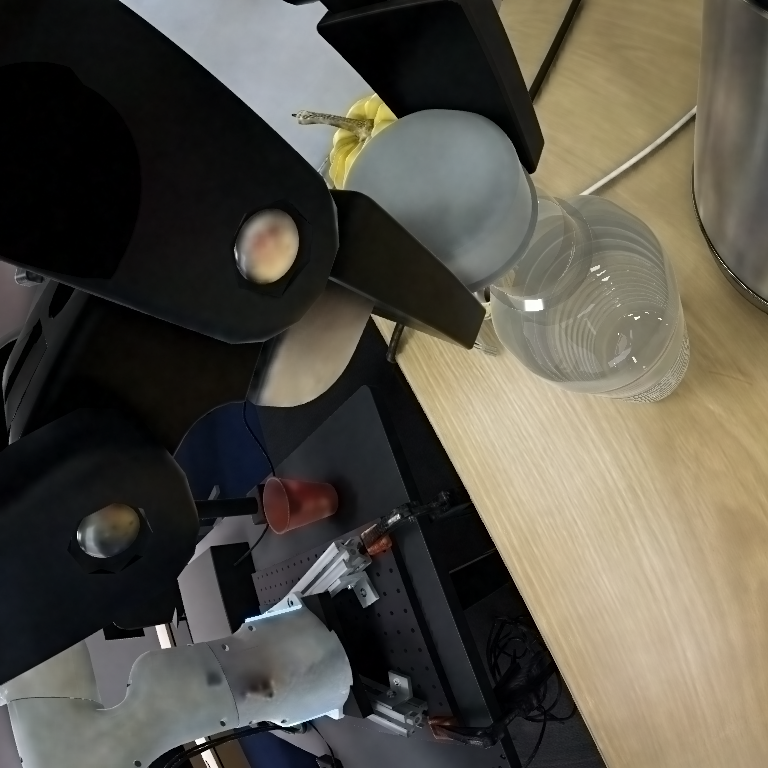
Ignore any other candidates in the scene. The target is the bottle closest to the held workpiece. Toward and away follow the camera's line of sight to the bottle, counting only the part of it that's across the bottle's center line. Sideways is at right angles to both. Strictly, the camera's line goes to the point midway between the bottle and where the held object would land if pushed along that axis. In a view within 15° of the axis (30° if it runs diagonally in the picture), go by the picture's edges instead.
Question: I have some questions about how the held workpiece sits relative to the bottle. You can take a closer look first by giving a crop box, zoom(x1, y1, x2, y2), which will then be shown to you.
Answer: zoom(270, 90, 680, 500)
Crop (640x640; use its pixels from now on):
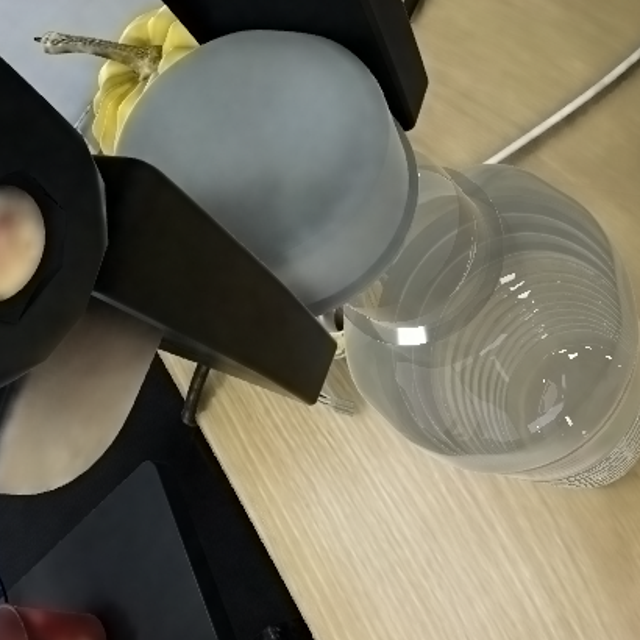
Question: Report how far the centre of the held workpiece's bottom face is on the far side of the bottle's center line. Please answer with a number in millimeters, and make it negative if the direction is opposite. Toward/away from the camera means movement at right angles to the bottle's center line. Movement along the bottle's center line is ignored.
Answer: -6
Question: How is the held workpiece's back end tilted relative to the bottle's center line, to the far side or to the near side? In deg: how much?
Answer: near side, 14°
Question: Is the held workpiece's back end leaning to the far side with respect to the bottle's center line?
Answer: no
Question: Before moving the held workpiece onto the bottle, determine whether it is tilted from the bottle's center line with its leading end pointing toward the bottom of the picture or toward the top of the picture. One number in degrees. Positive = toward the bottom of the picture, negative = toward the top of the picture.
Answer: 13
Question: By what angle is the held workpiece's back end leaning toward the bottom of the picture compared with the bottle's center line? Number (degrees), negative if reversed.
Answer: -13
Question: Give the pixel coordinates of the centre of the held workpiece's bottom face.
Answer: (279, 193)
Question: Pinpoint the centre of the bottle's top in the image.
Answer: (399, 242)
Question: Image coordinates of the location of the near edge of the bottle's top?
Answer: (459, 289)
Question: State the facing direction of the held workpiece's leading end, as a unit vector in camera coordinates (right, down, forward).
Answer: [0.47, 0.06, 0.88]
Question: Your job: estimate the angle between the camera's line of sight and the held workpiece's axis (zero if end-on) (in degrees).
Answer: 34°
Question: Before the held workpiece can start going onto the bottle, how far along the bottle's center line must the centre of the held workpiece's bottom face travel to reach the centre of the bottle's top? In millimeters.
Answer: 32 mm
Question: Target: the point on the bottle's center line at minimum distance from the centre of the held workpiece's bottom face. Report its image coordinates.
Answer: (265, 144)
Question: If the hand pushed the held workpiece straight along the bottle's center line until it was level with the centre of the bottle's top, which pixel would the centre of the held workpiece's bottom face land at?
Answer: (413, 284)
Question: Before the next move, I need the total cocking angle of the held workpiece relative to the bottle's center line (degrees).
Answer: 19°
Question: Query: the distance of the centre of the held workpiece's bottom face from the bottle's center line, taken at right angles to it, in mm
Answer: 7 mm
